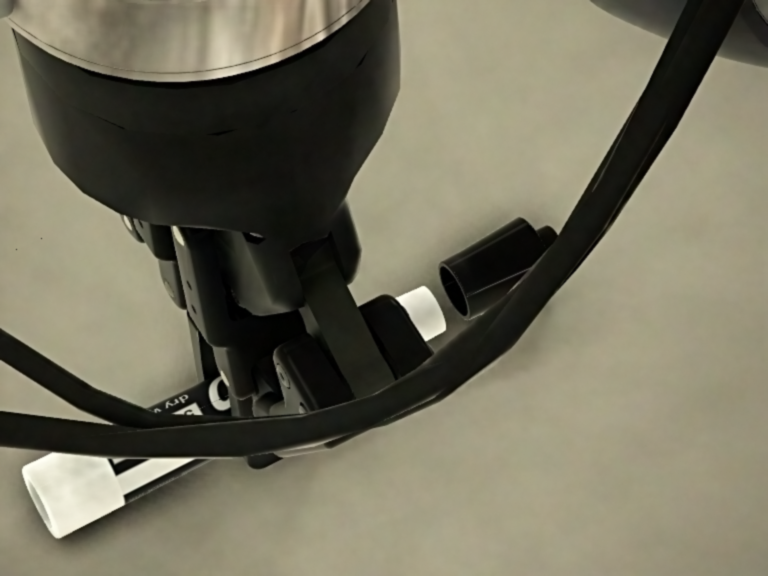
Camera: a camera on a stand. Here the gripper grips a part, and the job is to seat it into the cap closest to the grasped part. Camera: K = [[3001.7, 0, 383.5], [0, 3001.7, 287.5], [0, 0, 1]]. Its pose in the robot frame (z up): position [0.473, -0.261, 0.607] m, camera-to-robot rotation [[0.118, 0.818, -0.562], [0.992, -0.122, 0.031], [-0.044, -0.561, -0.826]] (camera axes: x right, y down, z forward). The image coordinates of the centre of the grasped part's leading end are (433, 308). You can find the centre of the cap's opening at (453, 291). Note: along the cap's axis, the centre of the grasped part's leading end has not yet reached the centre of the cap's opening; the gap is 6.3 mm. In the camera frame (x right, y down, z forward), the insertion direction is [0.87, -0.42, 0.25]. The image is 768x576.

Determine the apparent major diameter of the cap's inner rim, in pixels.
55

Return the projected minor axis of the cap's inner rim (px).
15

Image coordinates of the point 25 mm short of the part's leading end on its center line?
(342, 353)

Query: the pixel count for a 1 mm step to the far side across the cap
1.1

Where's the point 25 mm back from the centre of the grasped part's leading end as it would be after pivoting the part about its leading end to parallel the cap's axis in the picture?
(342, 353)

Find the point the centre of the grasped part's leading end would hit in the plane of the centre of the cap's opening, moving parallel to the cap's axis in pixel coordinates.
(456, 297)

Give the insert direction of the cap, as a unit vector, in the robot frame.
[-0.38, 0.92, -0.01]

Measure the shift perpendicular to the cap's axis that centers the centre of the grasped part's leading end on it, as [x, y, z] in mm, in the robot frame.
[-0.9, -0.4, 1.5]

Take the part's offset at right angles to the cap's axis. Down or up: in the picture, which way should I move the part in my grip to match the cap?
up

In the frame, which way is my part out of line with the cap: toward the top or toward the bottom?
bottom

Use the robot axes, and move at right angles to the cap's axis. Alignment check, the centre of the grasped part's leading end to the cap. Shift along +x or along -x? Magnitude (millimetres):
0.9 mm -x

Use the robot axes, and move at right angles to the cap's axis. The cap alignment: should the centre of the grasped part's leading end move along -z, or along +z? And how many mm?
1.5 mm +z

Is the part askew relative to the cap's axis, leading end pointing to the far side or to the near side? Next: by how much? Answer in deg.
0°
